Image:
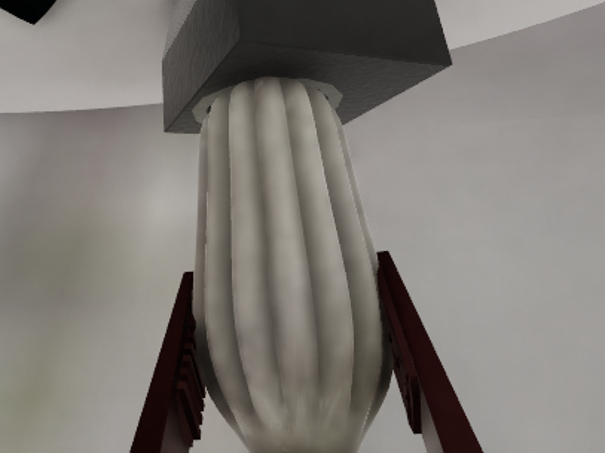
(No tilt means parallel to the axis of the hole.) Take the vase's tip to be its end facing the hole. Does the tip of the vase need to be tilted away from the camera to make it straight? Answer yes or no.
no

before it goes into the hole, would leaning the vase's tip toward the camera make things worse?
no

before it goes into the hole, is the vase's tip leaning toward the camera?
no

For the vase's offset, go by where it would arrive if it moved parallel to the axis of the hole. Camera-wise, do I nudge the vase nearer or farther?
farther
